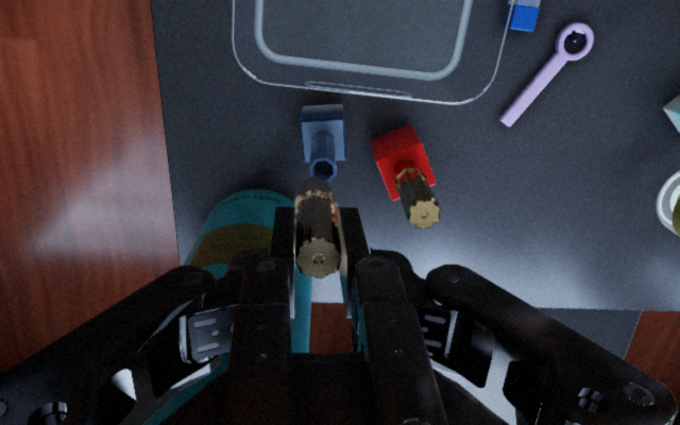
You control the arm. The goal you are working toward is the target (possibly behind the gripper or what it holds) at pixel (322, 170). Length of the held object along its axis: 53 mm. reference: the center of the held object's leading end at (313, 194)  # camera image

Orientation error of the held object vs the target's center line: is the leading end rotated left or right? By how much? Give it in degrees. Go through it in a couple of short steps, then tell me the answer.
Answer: Leading end at (313, 194)
50 mm back along its center line: (318, 254)
If it were straight, that would be at (310, 253)
The difference has a component of 8.3 px right
At about 3.01 px/mm, that's 8.3 / 3.01 = 2.8 mm
Its back end leans asin(2.8 / 50) = 3° that way, so its leading end points left
Answer: 3° left
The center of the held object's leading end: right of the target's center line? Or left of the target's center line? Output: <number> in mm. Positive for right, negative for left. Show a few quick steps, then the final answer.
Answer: Leading end at (313, 194), target at (322, 170)
Gap along the axis ≈ 28.9 mm
Pushed straight on, it lands at (315, 171)
Its miss has a component of 7.2 px left
Scale that way ≈ 2.08 px/mm
Offset = 7.2 / 2.08 = 3.5 mm
Answer: -3.5
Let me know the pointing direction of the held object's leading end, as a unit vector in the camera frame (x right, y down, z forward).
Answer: [-0.08, -0.43, 0.90]
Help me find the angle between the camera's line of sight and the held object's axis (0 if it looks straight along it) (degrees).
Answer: 23
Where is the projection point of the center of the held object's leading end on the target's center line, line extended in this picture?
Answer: (322, 193)
